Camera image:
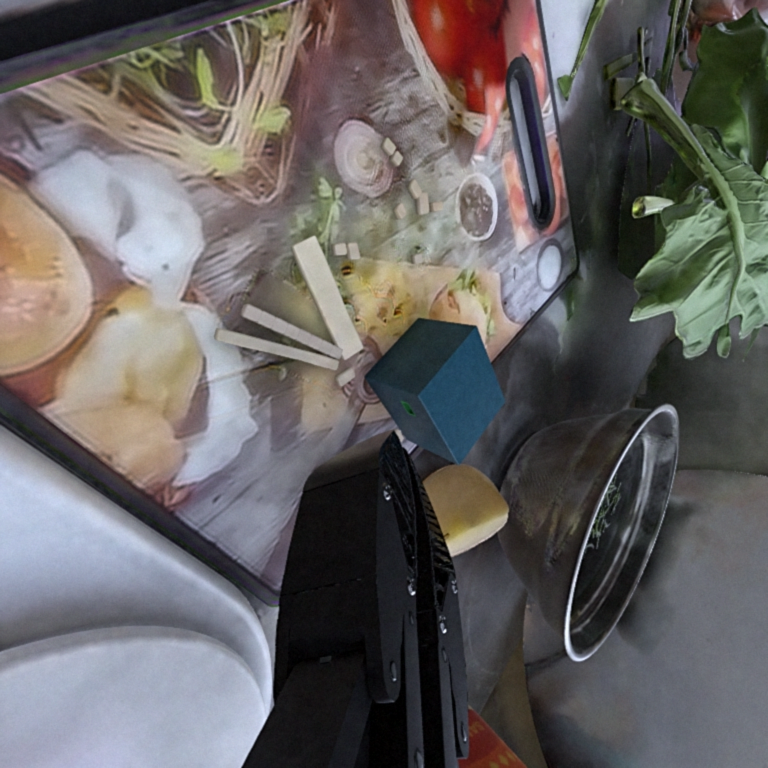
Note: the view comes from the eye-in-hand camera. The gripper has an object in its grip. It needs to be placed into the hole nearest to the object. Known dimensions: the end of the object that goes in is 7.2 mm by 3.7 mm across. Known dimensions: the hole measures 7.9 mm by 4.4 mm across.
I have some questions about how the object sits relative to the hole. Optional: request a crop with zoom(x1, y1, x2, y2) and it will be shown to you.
zoom(370, 370, 470, 470)
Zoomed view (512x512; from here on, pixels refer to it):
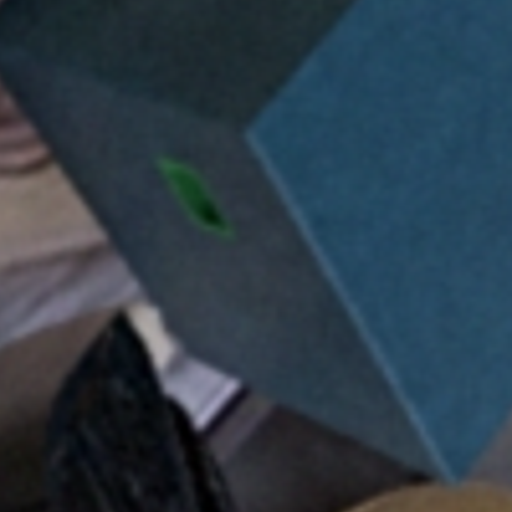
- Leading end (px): (150,321)
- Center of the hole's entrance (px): (195,198)
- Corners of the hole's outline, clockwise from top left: (160,163), (194,176), (230,232), (196,218)
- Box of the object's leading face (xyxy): [122, 291, 178, 351]
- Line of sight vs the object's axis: 67.2°
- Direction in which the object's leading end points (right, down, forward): [0.61, -0.65, 0.45]
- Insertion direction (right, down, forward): [0.63, -0.70, 0.34]
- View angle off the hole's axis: 70.8°
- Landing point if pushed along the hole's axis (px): (224,231)
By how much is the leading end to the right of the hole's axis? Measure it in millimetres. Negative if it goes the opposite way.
3.9
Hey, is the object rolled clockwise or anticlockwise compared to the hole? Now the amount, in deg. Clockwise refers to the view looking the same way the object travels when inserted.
Unclear from this view: somewhere between 16.0° clockwise and 14.0° anticlockwise. A closer look or another angle would help.
